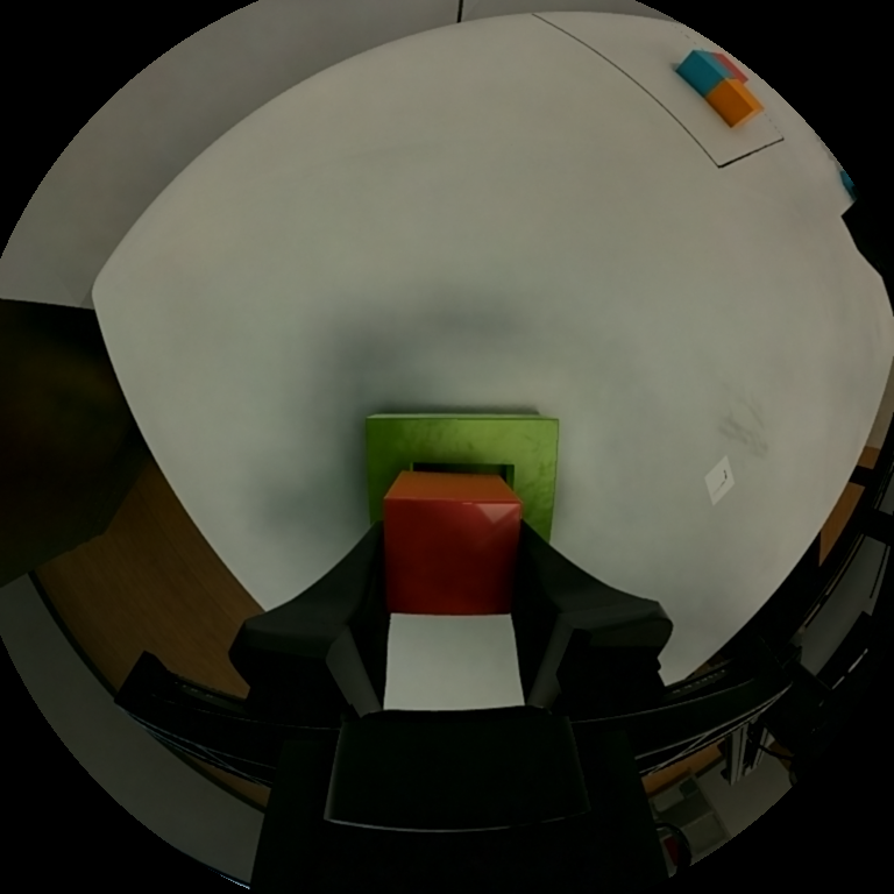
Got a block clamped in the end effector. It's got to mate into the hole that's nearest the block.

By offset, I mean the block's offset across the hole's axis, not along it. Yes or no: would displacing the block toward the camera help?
No

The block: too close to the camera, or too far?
Too close

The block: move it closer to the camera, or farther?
Farther

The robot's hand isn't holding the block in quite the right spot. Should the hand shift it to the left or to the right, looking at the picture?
It should shift it to the right.

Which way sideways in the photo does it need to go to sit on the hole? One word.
right

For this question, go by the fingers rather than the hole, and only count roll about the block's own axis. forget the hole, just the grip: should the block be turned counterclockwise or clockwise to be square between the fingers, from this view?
counterclockwise

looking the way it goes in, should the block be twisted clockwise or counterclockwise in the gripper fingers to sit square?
counterclockwise

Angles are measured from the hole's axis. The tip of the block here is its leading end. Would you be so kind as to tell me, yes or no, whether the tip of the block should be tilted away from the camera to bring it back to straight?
No

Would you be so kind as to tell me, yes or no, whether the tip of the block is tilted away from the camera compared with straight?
Yes

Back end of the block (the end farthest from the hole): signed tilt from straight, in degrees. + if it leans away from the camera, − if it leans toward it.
-3°

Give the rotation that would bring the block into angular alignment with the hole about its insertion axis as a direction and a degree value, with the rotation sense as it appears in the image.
anticlockwise 2 deg

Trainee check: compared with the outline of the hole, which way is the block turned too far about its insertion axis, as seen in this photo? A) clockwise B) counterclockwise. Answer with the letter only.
A

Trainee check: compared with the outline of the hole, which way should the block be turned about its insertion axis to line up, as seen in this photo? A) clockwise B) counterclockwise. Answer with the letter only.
B
